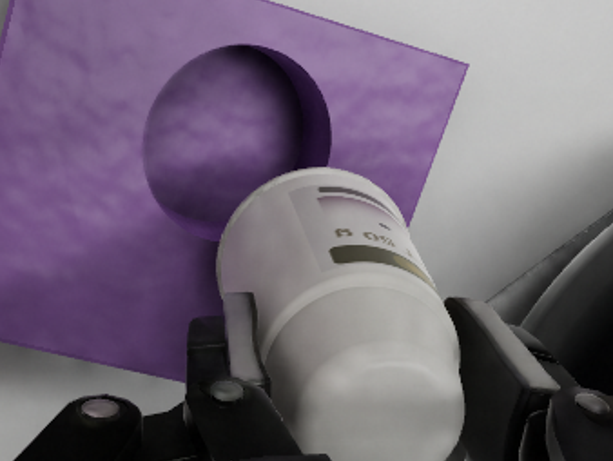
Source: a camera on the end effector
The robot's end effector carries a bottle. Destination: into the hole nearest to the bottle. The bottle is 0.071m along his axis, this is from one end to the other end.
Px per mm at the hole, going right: 4.0
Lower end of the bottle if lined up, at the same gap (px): (251, 155)
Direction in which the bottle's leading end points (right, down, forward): [0.06, -0.35, 0.94]
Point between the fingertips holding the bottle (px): (343, 339)
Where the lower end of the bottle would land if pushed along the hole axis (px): (294, 246)
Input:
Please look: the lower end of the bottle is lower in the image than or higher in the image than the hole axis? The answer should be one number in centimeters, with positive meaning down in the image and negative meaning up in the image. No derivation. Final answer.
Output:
+2.57
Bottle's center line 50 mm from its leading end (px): (352, 364)
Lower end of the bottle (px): (311, 261)
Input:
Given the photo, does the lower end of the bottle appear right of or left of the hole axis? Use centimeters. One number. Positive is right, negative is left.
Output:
+1.56
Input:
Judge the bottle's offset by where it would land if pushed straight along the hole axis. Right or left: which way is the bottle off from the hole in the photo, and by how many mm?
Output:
Right, 15.6 mm
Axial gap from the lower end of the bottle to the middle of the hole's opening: 1.32 cm
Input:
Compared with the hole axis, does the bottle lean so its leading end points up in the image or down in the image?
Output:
Up
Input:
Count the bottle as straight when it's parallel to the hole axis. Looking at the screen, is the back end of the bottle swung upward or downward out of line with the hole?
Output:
downward
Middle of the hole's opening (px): (237, 146)
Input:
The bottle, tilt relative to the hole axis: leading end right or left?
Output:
Right
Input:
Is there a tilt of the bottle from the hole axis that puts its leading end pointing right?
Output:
Yes
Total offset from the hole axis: 3.01 cm
